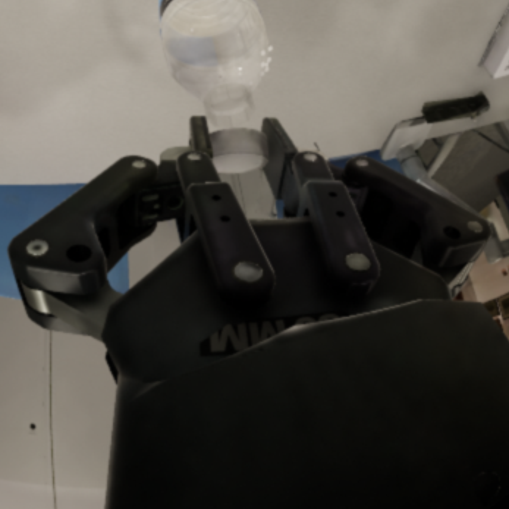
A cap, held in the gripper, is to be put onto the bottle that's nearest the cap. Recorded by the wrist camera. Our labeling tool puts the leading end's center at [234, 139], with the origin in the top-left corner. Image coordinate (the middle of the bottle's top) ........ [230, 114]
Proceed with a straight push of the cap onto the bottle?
No. Swing the cap's rear end 8° right and 12° towards the camera, pivoting on its leading end. Shift the cap 3.4 mm away from the camera. Then slide it straight on.
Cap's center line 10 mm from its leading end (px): [235, 160]
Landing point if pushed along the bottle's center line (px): [228, 110]
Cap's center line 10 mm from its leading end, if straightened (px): [238, 158]
